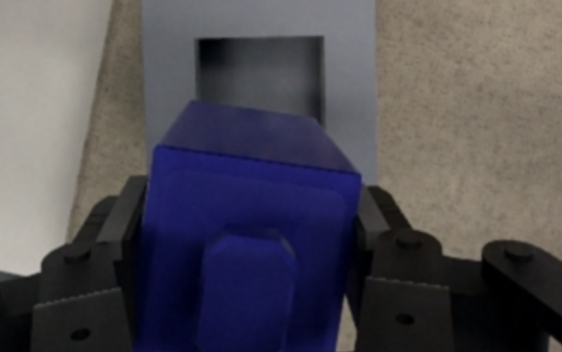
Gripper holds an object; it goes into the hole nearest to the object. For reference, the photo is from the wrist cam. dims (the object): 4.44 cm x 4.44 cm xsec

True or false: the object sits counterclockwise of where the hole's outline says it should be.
False.

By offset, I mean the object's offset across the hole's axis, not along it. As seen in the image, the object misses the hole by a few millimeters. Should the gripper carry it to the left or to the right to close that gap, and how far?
To the right, 6.1 mm

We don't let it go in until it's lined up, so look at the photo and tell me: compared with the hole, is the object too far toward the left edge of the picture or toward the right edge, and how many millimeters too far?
Toward the left edge, 6.1 mm

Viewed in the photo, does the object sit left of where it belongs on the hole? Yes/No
Yes

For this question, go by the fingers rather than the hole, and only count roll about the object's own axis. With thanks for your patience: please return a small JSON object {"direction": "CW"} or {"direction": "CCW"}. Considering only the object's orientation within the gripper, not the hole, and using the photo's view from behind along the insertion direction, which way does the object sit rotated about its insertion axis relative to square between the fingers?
{"direction": "CW"}

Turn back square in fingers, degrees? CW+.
-10°

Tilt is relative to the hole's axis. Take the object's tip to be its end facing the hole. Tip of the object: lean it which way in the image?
Right

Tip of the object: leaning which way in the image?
Left

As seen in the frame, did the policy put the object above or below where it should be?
Below

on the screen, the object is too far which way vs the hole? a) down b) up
a
